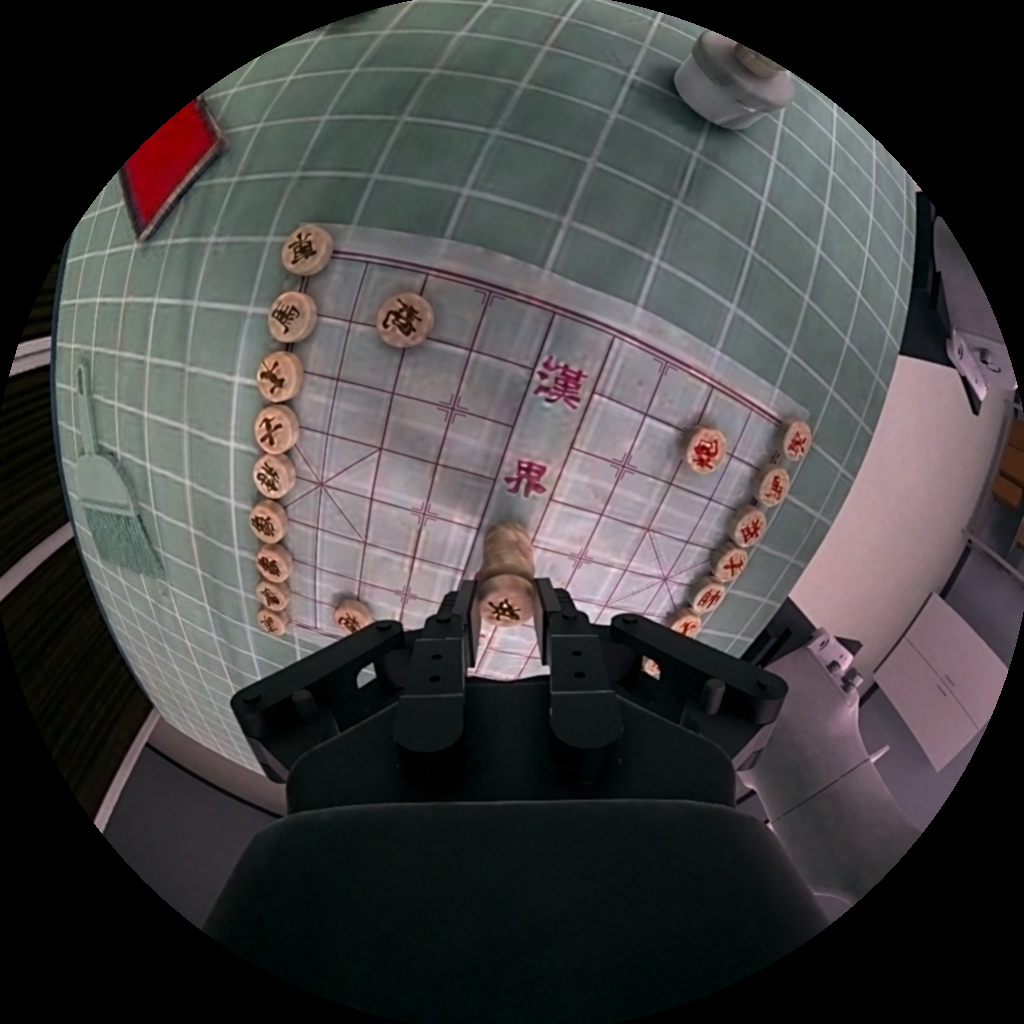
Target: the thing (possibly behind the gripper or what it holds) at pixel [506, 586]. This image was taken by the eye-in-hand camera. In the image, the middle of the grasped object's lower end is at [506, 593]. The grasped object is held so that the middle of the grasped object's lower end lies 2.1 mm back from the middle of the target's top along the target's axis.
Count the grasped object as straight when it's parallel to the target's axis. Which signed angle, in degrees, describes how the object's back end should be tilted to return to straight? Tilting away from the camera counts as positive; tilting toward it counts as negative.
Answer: -8°
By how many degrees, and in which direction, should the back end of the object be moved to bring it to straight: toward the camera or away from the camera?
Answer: 8°, toward the camera
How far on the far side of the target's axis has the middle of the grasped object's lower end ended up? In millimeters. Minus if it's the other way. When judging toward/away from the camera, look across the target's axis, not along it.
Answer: 2.2
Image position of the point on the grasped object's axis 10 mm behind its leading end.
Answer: [507, 610]
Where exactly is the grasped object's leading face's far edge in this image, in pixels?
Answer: [507, 611]
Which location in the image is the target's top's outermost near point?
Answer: [505, 563]
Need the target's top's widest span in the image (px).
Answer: 56 px
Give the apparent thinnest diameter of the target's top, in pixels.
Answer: 44 px
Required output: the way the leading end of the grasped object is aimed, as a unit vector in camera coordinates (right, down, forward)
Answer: [-0.03, -0.55, 0.83]
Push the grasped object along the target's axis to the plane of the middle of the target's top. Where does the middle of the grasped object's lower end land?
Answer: [506, 590]
